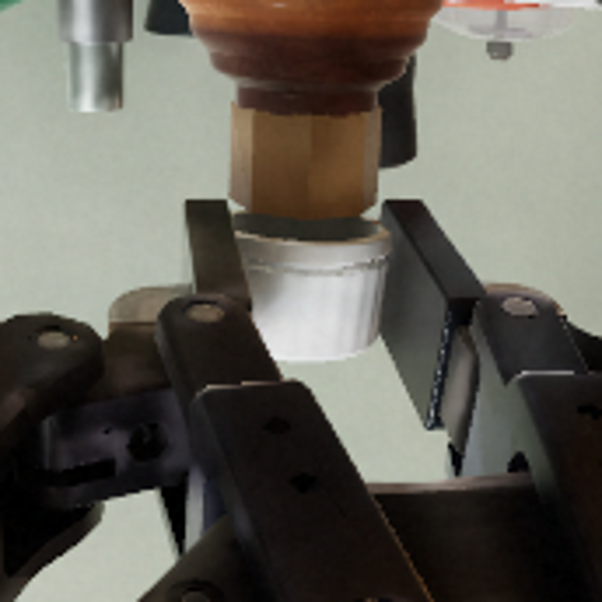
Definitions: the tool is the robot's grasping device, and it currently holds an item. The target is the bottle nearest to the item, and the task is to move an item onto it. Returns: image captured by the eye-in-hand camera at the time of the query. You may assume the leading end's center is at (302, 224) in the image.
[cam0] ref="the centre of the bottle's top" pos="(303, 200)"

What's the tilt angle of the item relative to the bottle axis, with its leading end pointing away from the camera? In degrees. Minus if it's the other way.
+4
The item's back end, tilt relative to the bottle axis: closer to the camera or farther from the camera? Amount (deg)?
4 degrees closer
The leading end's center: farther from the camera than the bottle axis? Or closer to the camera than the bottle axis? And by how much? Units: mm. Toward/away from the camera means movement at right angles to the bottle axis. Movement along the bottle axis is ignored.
Hard to tell from this view: somewhere between 9.0 mm closer and 2.0 mm farther. I'd look again from closer, or from another side.
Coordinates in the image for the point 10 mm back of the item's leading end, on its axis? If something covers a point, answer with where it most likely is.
(299, 283)
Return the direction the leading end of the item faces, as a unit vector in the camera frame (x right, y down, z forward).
[0.01, -0.98, -0.20]
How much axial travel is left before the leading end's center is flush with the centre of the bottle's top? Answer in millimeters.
3.1 mm
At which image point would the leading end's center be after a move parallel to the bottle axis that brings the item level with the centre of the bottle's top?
(303, 205)
